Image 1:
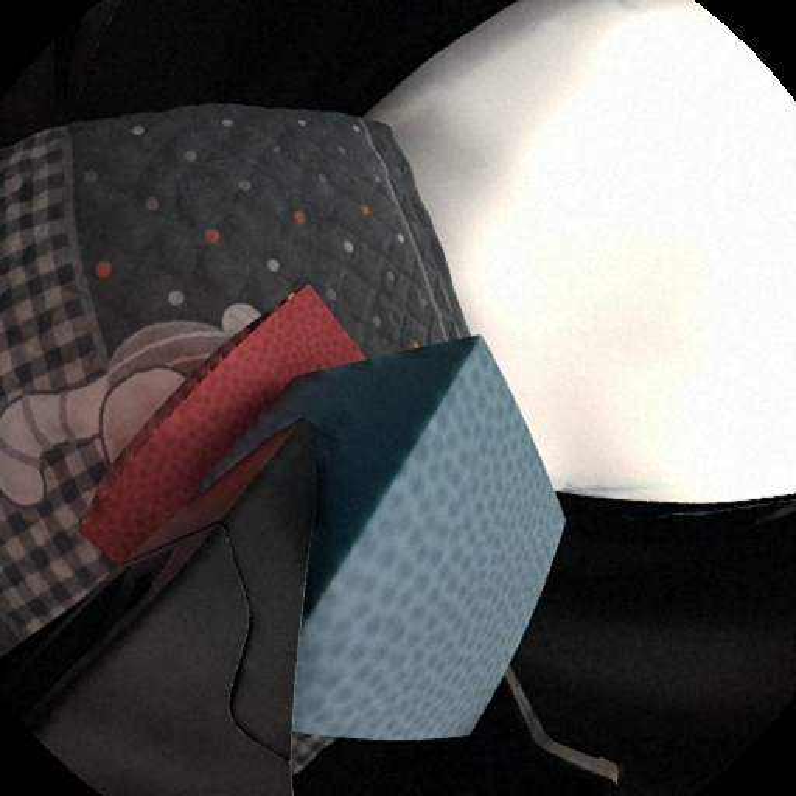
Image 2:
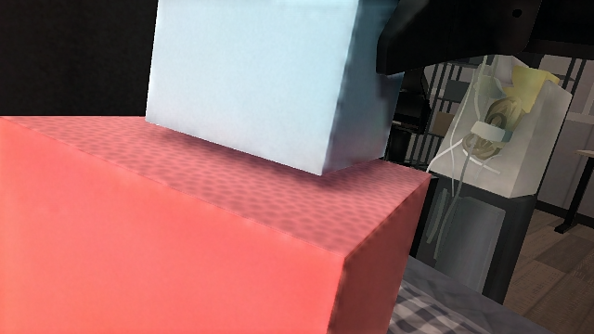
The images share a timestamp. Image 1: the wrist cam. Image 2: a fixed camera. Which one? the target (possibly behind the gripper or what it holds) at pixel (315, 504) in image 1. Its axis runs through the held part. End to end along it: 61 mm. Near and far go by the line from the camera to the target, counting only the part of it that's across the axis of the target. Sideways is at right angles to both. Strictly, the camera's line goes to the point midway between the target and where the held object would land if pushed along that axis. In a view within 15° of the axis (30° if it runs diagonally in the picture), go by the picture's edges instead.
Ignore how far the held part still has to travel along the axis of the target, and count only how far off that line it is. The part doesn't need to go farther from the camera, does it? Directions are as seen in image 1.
Yes, it does.
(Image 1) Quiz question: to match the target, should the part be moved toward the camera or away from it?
Away from it
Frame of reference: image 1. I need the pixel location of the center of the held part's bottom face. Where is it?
(300, 519)
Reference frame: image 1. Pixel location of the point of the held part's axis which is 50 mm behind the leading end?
(434, 575)
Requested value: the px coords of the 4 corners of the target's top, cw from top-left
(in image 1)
(309, 280), (453, 472), (338, 676), (75, 534)
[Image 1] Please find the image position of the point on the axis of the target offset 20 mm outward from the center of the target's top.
(355, 517)
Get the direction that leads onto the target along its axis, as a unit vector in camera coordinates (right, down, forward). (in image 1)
[-0.70, 0.07, 0.71]
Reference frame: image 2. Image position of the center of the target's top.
(255, 150)
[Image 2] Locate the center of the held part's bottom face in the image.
(277, 141)
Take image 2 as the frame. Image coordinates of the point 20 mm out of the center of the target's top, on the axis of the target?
(266, 88)
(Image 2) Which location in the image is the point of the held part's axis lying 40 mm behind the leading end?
(300, 17)
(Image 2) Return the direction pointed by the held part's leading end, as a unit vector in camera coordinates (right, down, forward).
[-0.20, 0.96, 0.21]
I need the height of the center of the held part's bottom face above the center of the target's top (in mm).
3.3 mm
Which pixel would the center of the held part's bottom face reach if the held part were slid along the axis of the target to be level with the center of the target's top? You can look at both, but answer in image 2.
(275, 151)
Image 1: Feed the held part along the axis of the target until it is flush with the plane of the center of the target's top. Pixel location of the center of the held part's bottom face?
(295, 516)
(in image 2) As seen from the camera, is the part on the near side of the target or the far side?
far
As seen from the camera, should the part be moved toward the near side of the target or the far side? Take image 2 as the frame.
near
